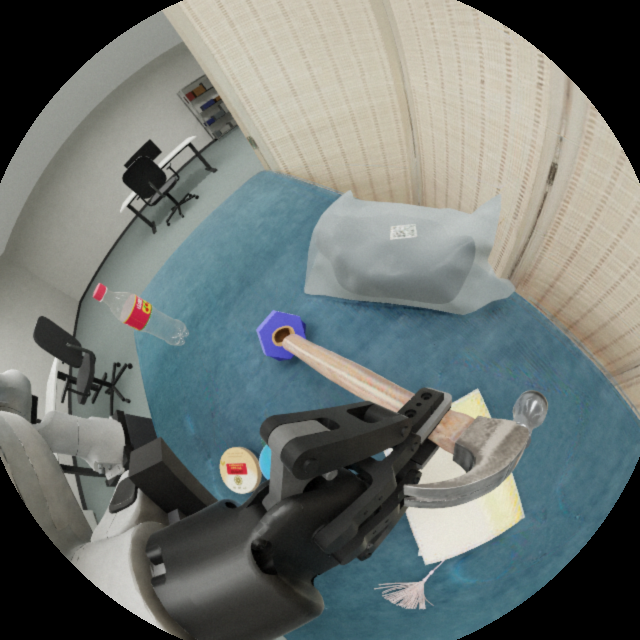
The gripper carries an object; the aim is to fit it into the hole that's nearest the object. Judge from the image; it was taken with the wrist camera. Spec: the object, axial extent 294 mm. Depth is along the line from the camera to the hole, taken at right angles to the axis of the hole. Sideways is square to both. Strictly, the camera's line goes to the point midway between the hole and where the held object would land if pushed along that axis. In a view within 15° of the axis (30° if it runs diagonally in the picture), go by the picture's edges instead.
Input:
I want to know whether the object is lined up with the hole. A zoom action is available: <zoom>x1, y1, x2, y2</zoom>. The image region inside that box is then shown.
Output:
<zoom>250, 300, 350, 400</zoom>
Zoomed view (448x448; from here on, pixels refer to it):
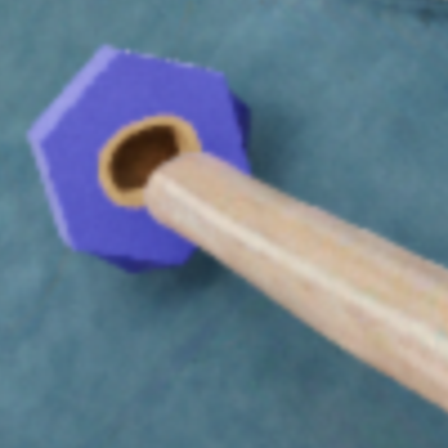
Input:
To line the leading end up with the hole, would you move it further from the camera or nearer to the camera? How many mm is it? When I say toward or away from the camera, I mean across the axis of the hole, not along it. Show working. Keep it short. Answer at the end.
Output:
Leading end at [184, 187], hole at [150, 161]
Gap along the axis ≈ 18.9 mm
Pushed straight in, it lands at [162, 175]
Its miss has a component of 16.7 px further from the camera
Scale that way ≈ 2.84 px/mm
Offset = 16.7 / 2.84 = 5.9 mm
Answer: 5.9 mm nearer
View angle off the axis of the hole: 23°
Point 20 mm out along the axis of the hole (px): [173, 174]
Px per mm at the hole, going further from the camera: 2.9
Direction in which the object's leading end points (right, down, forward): [-0.47, -0.14, 0.87]
